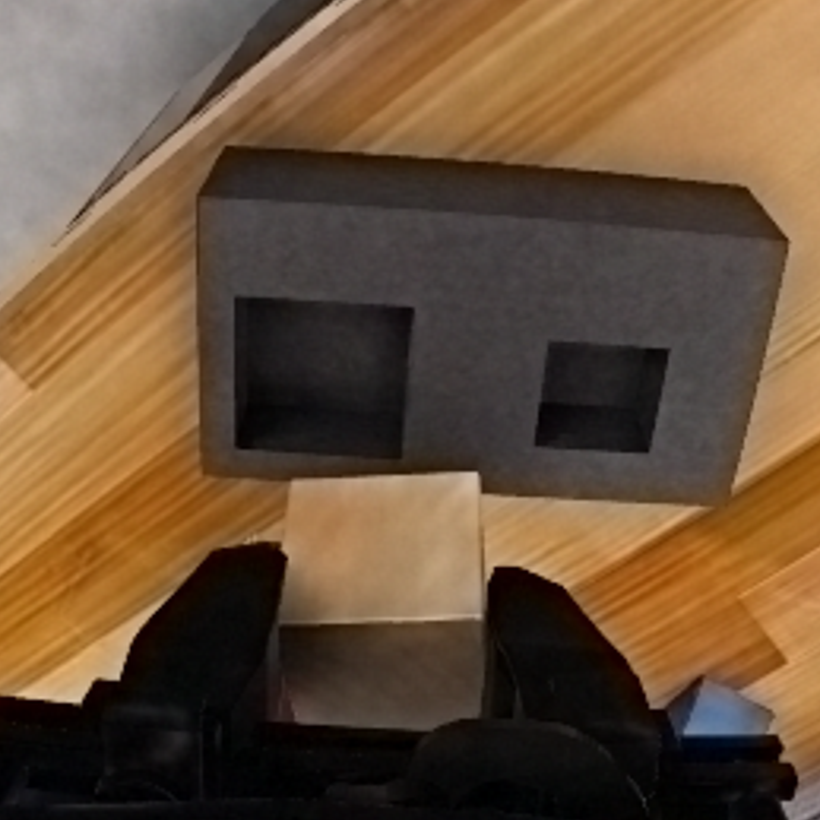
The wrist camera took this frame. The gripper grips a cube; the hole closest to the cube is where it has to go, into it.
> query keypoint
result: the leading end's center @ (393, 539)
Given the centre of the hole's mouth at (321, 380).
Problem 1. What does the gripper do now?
Tilt the cube's rear end 10 degrees closer to the camera, pivoting on its leading end. Roll it 9 degrees clockwise, as seen from its rear end. Shift the cube 15 mm left and 9 mm closer to the camera. Then guide it straight in.

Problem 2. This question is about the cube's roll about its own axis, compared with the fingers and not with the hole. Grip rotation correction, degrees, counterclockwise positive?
-8°

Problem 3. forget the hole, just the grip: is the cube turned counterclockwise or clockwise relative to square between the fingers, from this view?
counterclockwise

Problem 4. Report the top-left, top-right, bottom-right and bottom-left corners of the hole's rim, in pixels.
(234, 295), (414, 307), (402, 460), (235, 448)

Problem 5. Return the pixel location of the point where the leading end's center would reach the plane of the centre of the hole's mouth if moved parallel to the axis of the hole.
(397, 428)
